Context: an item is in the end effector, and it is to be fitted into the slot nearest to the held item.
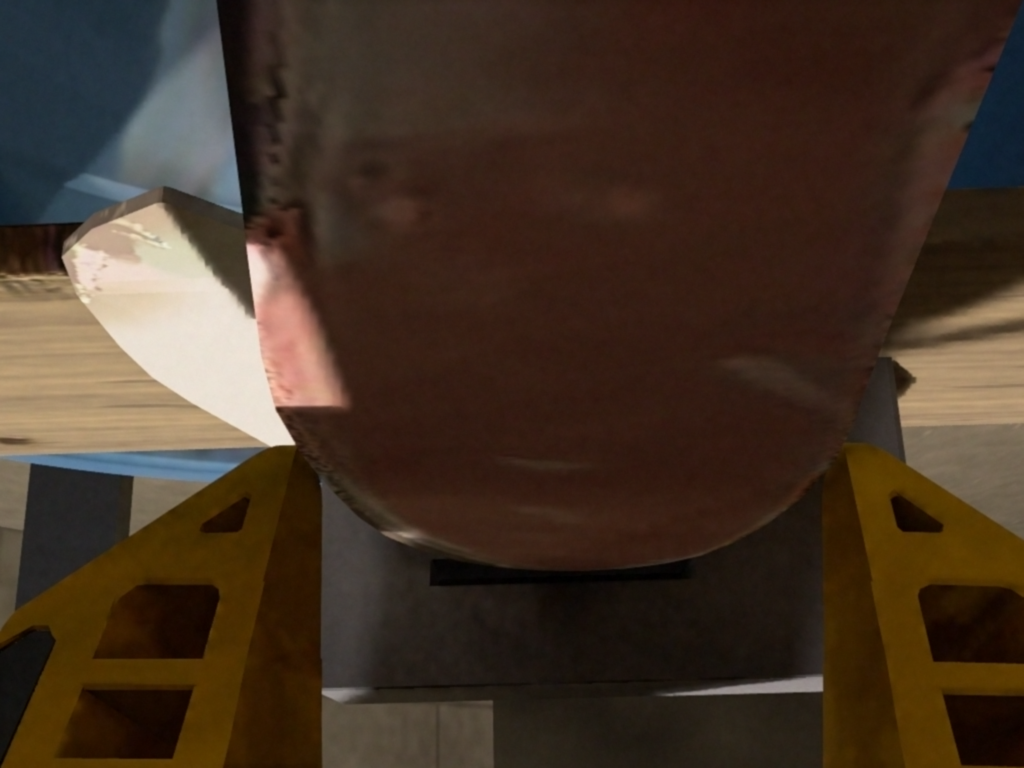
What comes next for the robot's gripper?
Turn the item 2.4° counterclockwise, as seen from its back end. Then guide it straight in.
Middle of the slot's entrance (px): (563, 568)
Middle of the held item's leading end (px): (560, 563)
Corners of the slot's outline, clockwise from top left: (429, 559), (695, 551), (697, 578), (429, 586)
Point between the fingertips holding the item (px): (568, 454)
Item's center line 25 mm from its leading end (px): (563, 540)
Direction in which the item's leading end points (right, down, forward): [0.02, 0.29, 0.96]
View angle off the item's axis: 8.3°

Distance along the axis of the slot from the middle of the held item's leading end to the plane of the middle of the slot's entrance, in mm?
Can't tell exactly when looking along the axis: about 0 to 18 mm. A look from the side would settle it.
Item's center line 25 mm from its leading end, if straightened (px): (564, 534)
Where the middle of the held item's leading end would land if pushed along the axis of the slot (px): (560, 565)
